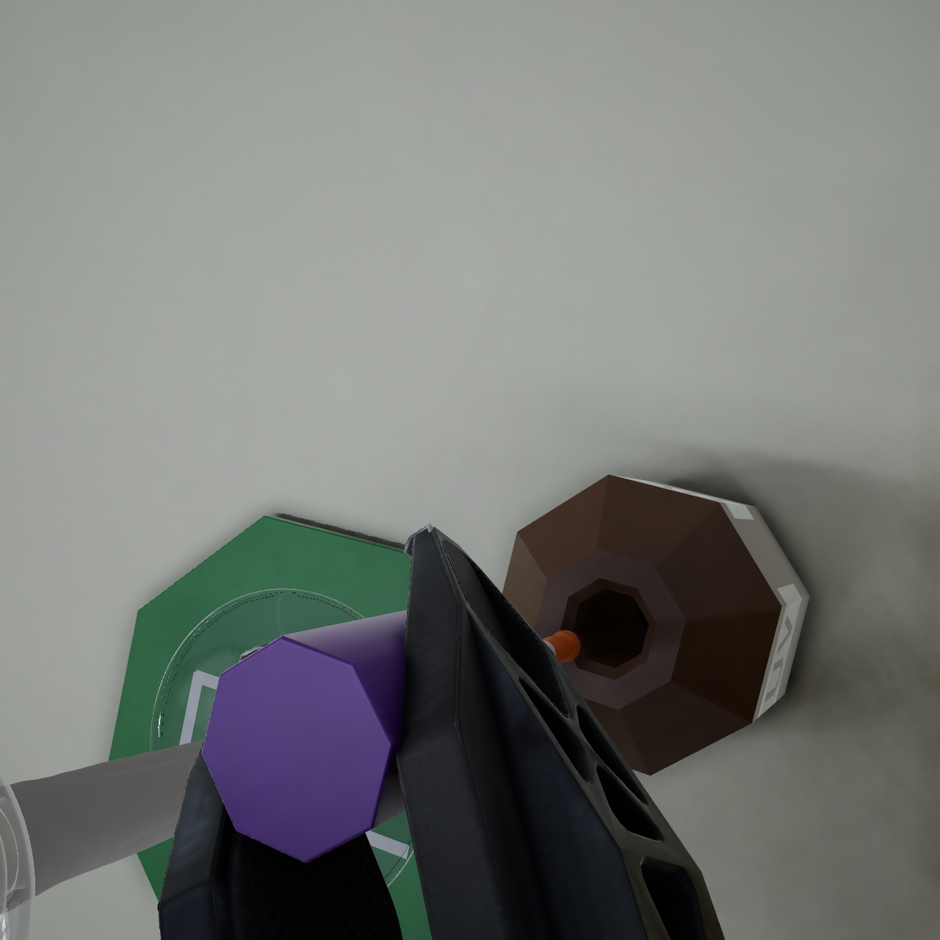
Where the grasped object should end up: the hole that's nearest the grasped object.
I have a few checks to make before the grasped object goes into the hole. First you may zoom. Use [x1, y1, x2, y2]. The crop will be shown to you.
[410, 500, 670, 760]
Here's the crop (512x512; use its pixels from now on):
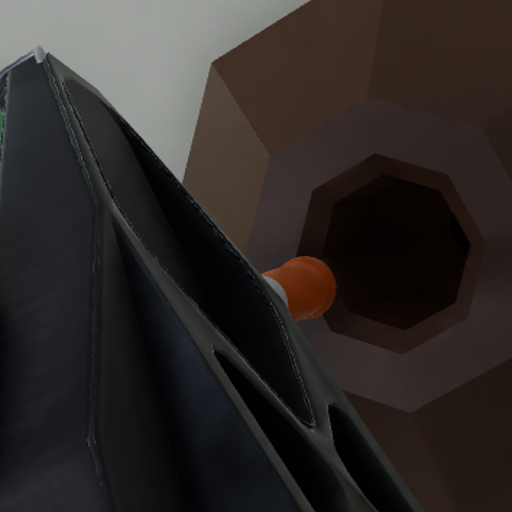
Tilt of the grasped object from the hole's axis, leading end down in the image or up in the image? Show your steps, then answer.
Leading end at (314, 283)
10 mm back along its center line: (270, 300)
If it were straight, that would be at (269, 296)
The difference has a component of 4.2 px down in the image
At about 14.31 px/mm, that's 4.2 / 14.31 = 0.3 mm
Its rear end leans asin(0.3 / 10) = 2° that way, so its leading end points up in the image
Final answer: Up
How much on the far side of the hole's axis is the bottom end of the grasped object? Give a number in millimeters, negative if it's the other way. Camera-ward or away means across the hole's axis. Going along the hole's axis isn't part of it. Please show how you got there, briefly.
Leading end at (314, 283), hole at (388, 253)
Gap along the axis ≈ 2.9 mm
Pushed straight in, it lands at (326, 280)
Its miss has a component of 66.8 px away from the camera
Scale that way ≈ 12.56 px/mm
Offset = 66.8 / 12.56 = 5.3 mm
Final answer: 5.3
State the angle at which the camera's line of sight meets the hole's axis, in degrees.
17 degrees
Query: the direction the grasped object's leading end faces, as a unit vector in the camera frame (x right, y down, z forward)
[0.39, 0.02, 0.92]
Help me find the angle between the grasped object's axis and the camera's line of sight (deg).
20 degrees
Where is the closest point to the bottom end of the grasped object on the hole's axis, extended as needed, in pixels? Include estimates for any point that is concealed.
(377, 256)
